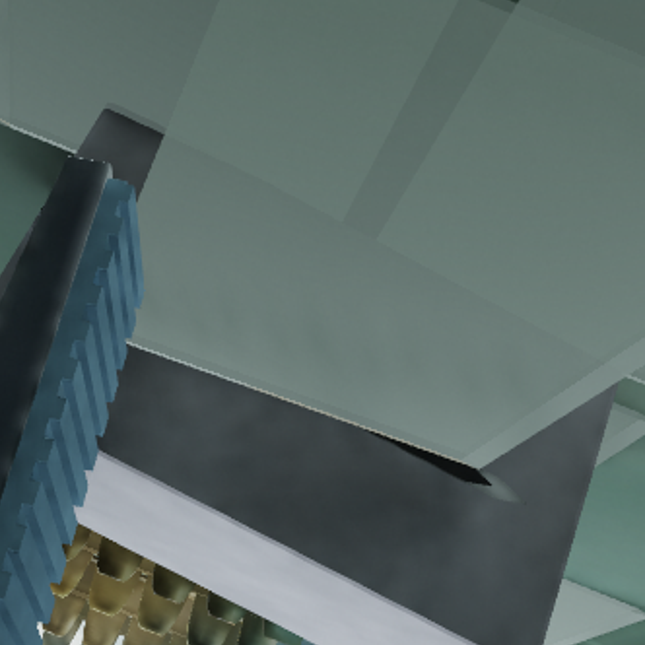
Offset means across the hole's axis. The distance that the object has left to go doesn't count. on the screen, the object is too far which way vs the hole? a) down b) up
a
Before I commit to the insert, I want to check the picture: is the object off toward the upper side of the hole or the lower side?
It's off toward the lower side in the picture.
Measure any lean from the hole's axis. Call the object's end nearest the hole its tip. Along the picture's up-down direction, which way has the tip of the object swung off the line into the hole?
Downward
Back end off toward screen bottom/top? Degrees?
Toward screen top, 2.2°
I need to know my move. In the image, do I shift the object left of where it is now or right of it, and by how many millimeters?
Right of it, 3.6 mm
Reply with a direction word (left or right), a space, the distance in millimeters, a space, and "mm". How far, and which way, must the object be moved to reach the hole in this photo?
right 3.6 mm
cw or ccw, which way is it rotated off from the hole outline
ccw
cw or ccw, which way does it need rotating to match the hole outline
cw
